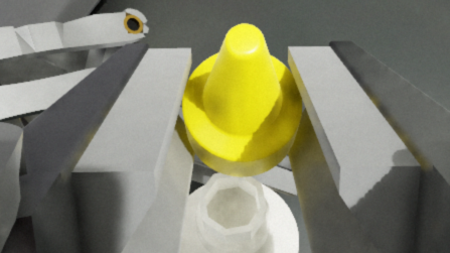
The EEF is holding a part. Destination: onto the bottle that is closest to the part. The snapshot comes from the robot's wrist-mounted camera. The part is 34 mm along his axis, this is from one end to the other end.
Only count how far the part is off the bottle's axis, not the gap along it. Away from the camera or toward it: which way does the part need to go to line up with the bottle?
toward

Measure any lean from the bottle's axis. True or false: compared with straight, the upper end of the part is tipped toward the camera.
True

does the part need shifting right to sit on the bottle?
no

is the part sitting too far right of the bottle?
yes
